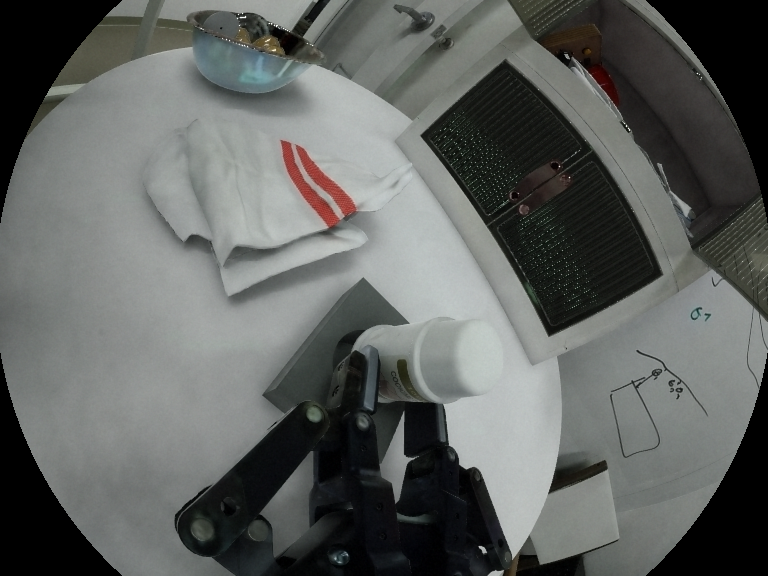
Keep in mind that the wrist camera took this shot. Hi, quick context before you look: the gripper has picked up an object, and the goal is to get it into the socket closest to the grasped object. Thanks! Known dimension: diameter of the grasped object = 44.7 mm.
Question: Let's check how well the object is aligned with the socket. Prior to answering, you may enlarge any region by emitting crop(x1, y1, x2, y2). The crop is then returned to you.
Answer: crop(270, 190, 520, 440)
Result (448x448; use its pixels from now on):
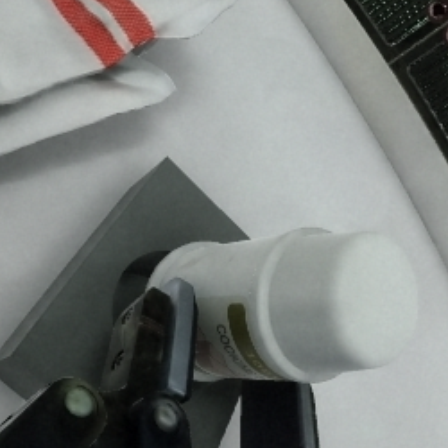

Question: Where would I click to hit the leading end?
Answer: (205, 311)

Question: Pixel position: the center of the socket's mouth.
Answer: (178, 319)

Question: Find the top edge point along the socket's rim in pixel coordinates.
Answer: (150, 251)

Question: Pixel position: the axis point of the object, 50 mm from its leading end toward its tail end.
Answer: (318, 302)

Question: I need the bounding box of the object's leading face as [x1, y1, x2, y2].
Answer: [141, 243, 260, 380]

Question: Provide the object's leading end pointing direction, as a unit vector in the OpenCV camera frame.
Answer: [-0.53, 0.27, 0.81]

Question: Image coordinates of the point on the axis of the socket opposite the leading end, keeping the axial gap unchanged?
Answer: (196, 312)

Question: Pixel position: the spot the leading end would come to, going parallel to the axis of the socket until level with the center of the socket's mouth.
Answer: (186, 318)

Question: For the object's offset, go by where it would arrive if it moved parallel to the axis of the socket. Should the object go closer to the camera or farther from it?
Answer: Closer

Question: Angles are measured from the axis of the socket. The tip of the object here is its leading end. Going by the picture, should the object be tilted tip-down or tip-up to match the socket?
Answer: tip-down

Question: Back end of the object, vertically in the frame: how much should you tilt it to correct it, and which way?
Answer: 10°, up

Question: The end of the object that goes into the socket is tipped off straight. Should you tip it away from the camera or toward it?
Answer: toward
